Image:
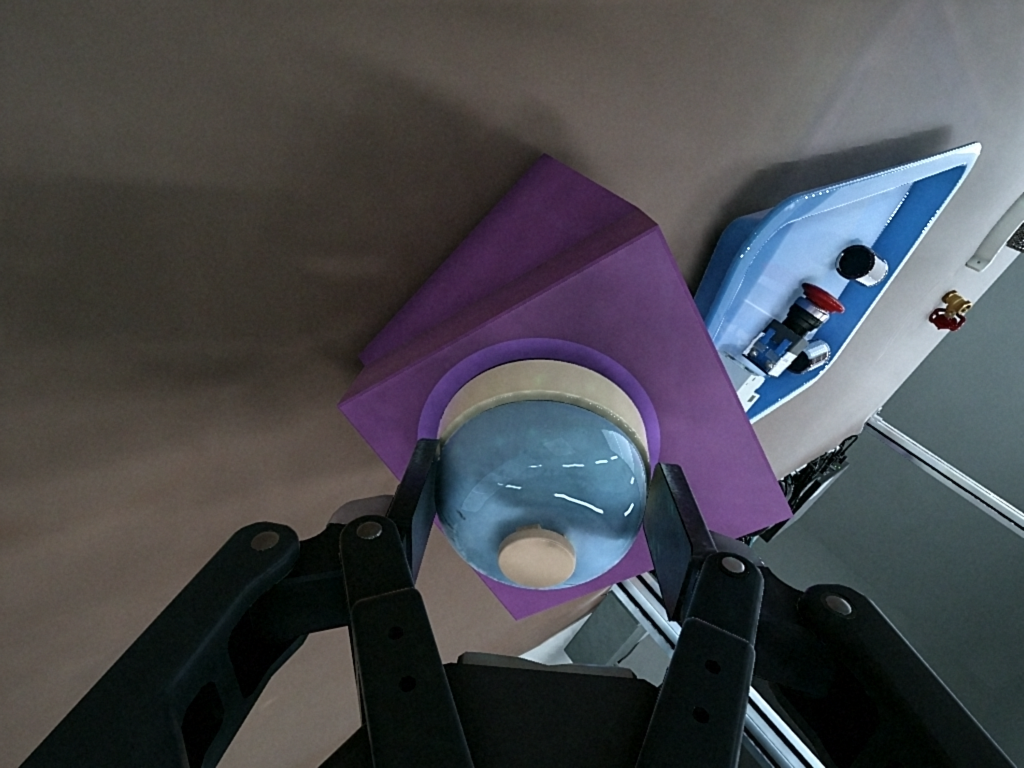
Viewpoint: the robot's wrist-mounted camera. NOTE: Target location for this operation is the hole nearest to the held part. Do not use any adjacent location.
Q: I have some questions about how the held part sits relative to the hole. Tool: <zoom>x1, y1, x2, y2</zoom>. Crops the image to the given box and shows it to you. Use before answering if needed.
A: <zoom>340, 200, 760, 620</zoom>
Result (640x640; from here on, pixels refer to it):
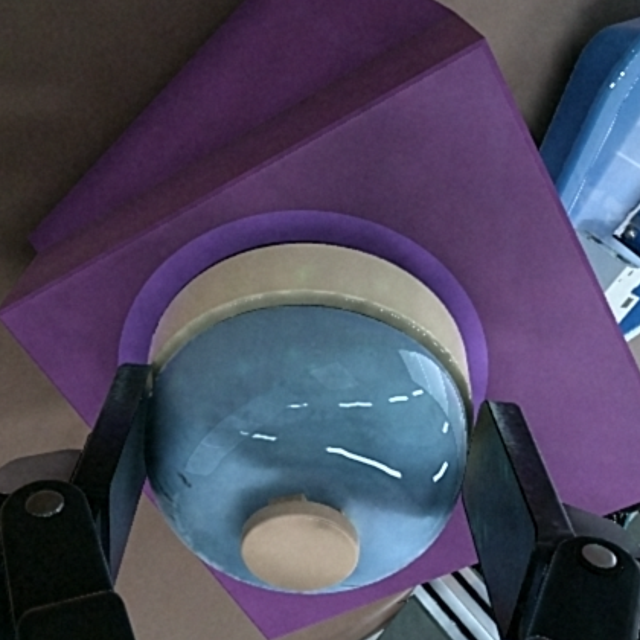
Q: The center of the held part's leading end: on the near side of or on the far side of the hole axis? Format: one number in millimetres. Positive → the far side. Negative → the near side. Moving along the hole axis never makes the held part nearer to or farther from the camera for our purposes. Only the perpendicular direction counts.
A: -4
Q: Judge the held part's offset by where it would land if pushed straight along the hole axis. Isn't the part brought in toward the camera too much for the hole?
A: Yes
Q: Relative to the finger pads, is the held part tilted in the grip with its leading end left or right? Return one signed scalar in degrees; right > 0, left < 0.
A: 0
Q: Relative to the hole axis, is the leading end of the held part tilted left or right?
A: Right
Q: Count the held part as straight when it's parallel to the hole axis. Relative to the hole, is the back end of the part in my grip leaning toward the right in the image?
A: No
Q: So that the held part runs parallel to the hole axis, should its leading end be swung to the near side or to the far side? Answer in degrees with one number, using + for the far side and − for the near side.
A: 7
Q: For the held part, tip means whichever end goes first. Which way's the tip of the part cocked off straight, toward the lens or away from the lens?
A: Toward
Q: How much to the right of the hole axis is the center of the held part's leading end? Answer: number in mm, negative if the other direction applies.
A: 1
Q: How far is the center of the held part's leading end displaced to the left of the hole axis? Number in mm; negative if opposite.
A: -1
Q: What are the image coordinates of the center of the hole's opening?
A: (300, 381)
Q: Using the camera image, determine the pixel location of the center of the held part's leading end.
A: (306, 377)
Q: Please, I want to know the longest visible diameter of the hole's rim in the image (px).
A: 309
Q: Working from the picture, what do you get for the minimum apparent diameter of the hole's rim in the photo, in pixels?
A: 259
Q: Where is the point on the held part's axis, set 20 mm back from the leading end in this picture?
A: (303, 445)
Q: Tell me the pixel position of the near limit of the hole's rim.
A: (300, 240)
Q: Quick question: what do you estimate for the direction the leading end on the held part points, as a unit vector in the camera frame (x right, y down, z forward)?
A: [0.07, -0.55, 0.83]
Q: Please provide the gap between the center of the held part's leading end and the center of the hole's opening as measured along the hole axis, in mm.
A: 5
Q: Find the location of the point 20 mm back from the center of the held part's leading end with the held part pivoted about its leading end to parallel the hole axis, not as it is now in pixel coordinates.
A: (306, 436)
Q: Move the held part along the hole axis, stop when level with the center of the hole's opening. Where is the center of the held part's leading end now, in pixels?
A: (306, 365)
